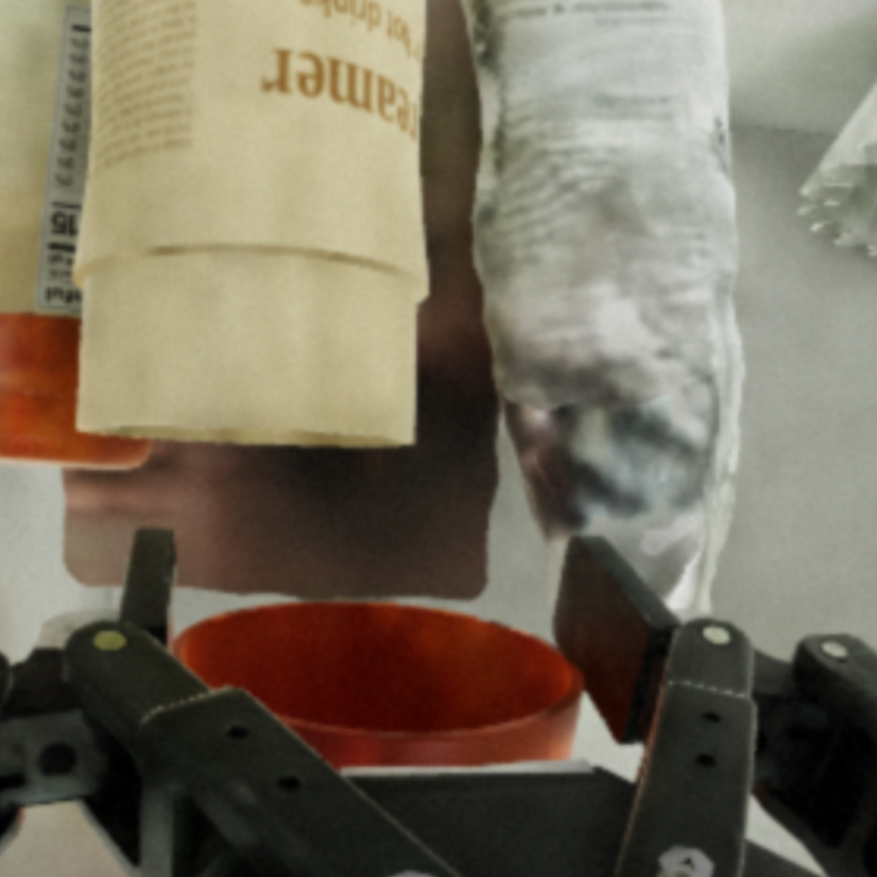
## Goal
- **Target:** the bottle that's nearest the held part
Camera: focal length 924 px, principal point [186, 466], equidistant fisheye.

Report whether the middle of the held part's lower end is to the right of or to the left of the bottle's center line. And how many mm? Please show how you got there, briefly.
Leading end at [377, 654], bottle at [247, 437]
Gap along the axis ≈ 38.6 mm
Pushed straight on, it lands at [388, 436]
Its miss has a component of 140.6 px to the right
Scale that way ≈ 5.28 px/mm
Offset = 140.6 / 5.28 = 26.6 mm
Answer: right, 26.6 mm
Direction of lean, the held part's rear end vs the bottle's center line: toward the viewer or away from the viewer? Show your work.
If it were straight, the held part would be seen about 100° from end-on
It's seen about 108° from end-on
Its rear end leans 108 - 100 = 8° away from the viewer, so its leading end points toward the viewer
Answer: away
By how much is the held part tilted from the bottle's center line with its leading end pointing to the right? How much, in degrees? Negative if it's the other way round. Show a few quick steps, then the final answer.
Leading end at [377, 654]
20 mm back along its center line: [367, 756]
If it were straight, that would be at [370, 761]
The difference has a component of 1.7 px to the left
At about 5.44 px/mm, that's 1.7 / 5.44 = 0.3 mm
Its rear end leans asin(0.3 / 20) = 1° that way, so its leading end points to the right
Answer: +1
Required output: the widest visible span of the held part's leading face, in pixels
416 px
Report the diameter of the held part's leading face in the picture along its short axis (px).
135 px
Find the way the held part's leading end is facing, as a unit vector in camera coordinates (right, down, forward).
[0.04, -0.99, -0.12]
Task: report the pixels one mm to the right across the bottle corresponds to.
4.9
